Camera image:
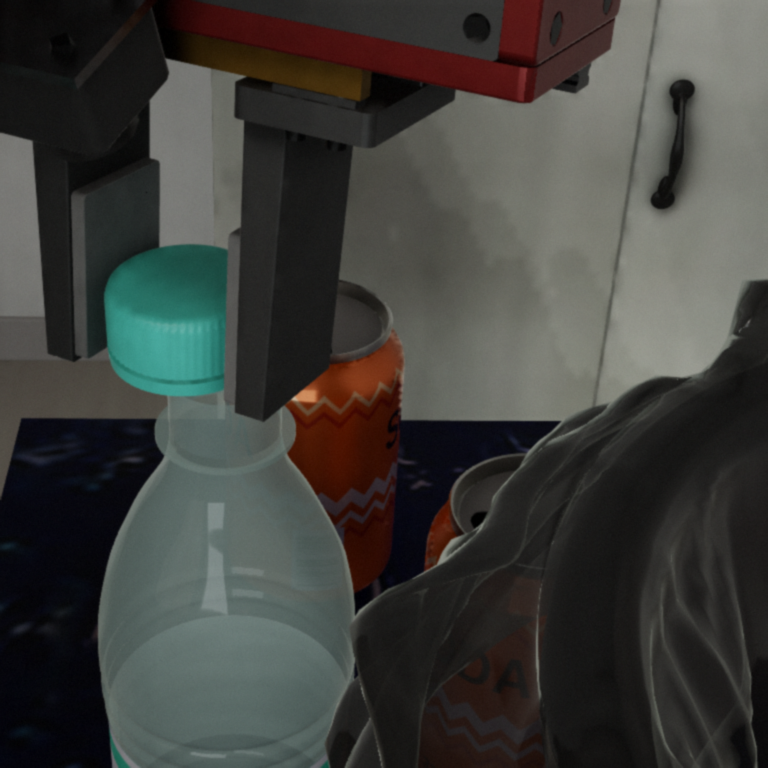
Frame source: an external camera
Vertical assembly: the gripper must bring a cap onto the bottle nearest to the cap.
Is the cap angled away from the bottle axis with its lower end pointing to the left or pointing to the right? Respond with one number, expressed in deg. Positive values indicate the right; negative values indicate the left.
2.3
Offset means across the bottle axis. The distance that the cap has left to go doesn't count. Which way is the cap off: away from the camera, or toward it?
toward
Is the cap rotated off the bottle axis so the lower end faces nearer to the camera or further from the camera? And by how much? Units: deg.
Further, 1.6°
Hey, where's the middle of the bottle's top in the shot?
[225, 425]
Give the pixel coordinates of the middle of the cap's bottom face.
[189, 349]
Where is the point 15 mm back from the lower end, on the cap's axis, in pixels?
[184, 288]
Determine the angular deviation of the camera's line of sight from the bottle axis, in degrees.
54.1°
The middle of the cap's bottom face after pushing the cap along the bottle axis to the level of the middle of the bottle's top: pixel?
[192, 456]
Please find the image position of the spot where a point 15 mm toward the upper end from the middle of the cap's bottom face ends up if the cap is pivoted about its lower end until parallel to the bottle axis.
[187, 287]
